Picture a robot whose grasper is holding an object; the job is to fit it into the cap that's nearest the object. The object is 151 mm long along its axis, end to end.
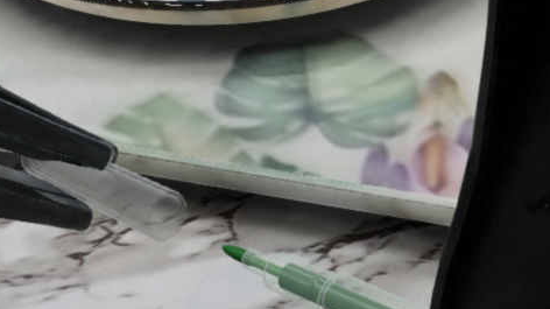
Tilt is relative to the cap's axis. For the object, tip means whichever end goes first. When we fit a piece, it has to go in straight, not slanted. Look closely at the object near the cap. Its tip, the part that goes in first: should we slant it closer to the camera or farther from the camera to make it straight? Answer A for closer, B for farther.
B
